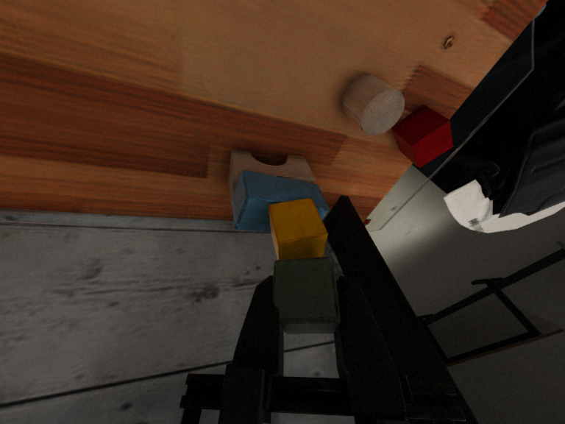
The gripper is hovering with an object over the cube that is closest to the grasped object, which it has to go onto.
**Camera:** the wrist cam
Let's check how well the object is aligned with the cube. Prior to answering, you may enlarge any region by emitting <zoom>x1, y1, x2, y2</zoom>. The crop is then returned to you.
<zoom>220, 200, 380, 360</zoom>
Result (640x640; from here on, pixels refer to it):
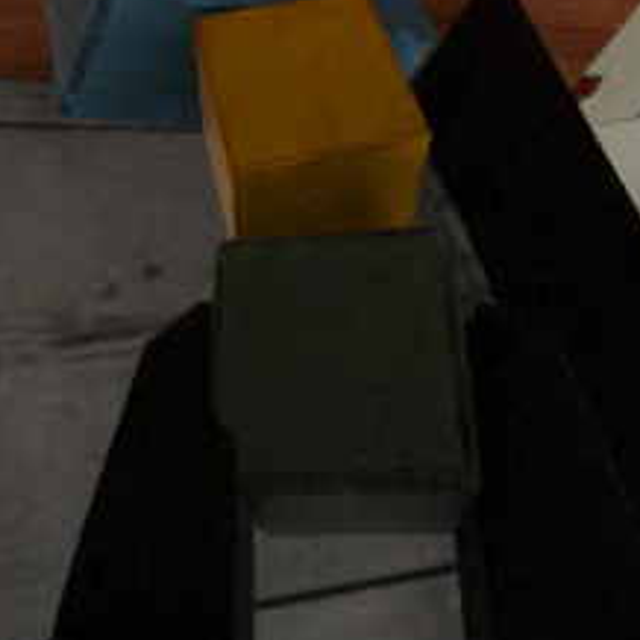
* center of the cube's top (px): (329, 211)
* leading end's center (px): (345, 276)
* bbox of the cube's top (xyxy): [230, 133, 435, 279]
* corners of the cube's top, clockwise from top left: (230, 175), (435, 133), (411, 241), (237, 279)
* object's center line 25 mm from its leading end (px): (353, 481)
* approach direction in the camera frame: [-0.22, -0.72, 0.66]
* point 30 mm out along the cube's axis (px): (399, 419)
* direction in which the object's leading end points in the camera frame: [0.03, -0.80, 0.60]
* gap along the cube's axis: 11 mm
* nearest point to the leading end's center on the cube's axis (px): (352, 280)
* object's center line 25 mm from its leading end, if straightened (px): (409, 470)
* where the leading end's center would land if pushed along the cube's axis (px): (322, 207)
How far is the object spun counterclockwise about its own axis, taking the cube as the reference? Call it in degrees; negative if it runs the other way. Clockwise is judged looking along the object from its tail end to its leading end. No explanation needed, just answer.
12
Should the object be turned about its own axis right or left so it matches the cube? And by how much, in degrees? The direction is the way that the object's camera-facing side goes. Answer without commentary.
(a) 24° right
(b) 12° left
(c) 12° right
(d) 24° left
c
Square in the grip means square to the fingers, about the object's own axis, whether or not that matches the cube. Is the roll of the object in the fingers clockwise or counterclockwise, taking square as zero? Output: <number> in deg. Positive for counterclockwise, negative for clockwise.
8
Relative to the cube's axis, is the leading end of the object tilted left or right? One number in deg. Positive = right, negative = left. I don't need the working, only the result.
15
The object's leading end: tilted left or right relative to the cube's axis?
right
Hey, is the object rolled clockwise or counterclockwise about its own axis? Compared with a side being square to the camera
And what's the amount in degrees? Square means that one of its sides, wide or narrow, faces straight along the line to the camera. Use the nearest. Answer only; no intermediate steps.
counterclockwise, 7°
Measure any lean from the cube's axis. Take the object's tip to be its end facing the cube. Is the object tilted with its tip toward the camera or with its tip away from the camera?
It's tilted 2° with its tip toward the camera.
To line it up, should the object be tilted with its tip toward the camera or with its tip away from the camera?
Tilt it 2° with its tip away from the camera.
